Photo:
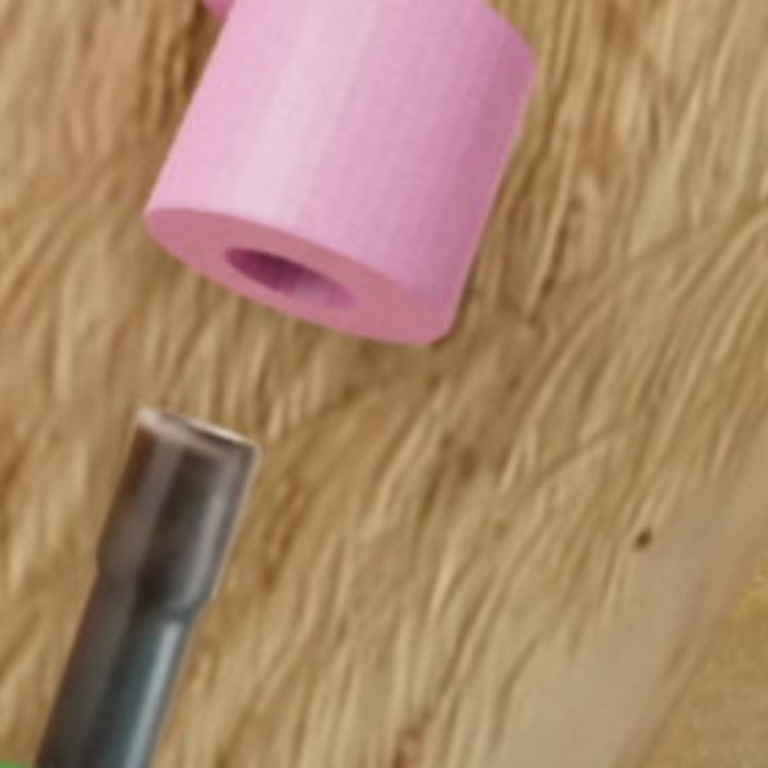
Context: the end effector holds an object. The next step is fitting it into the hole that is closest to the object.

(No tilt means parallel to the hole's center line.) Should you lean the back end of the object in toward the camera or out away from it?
toward
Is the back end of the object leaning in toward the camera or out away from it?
away
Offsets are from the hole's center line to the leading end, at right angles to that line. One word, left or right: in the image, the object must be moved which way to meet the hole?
right
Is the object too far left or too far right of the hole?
left
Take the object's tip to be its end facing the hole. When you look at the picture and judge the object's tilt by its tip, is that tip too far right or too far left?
The tip is too far left.
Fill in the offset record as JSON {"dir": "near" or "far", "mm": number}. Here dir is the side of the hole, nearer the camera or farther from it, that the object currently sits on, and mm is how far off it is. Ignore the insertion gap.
{"dir": "far", "mm": 8.1}
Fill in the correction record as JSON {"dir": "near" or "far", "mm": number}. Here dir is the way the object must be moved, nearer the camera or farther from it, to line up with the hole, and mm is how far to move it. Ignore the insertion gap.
{"dir": "near", "mm": 8.1}
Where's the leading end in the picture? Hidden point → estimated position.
[202, 426]
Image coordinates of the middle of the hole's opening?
[288, 279]
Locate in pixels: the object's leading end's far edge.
[204, 421]
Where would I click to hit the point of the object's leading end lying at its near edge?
[200, 430]
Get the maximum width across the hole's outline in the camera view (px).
143 px
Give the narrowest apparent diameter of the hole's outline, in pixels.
34 px
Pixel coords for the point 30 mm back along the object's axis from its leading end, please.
[118, 683]
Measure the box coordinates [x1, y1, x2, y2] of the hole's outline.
[223, 247, 357, 308]
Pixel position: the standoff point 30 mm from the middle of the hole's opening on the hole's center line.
[186, 541]
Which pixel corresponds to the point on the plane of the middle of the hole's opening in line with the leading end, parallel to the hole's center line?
[258, 285]
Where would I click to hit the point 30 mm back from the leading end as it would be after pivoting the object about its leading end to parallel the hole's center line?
[99, 687]
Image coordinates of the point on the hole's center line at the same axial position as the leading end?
[230, 429]
